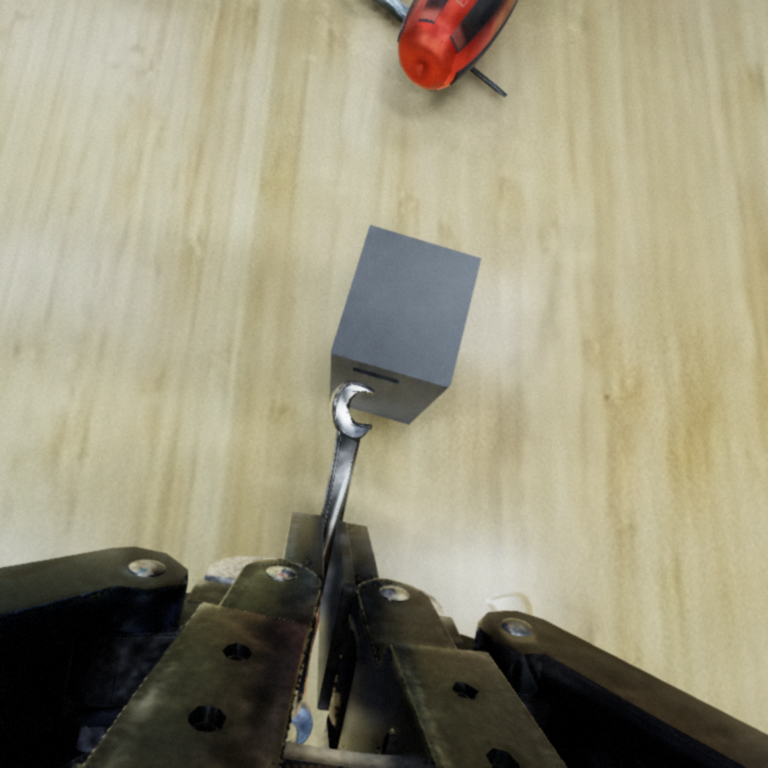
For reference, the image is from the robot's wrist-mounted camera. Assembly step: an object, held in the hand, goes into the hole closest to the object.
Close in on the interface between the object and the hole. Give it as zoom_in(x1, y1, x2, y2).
zoom_in(210, 280, 480, 550)
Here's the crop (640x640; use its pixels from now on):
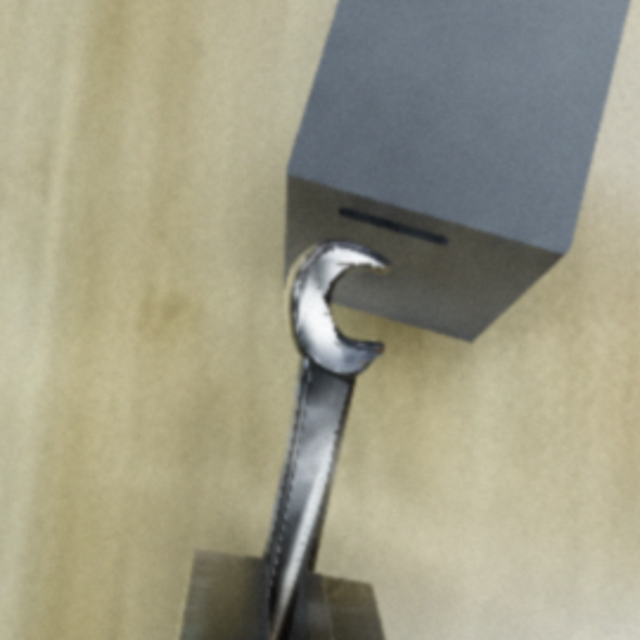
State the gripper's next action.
Swing the object's tail end 4.0 degrees left and 14.7 degrees toward the camera, pivoting on its leading end. Roll it 16.0 degrees counterclockwise, as seen from its tail end. Shift the object 3.4 mm right and 3.4 mm away from the camera. Then slide it straight in.
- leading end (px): [354, 241]
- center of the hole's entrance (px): [394, 226]
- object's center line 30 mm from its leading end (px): [291, 538]
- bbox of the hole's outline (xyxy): [339, 207, 449, 244]
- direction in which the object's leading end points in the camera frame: [0.21, -0.98, -0.01]
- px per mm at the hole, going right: 9.8
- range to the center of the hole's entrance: 12.3 cm
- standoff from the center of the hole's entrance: 3.5 mm
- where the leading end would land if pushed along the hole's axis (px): [363, 208]
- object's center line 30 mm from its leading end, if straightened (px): [266, 544]
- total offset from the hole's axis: 4.8 mm
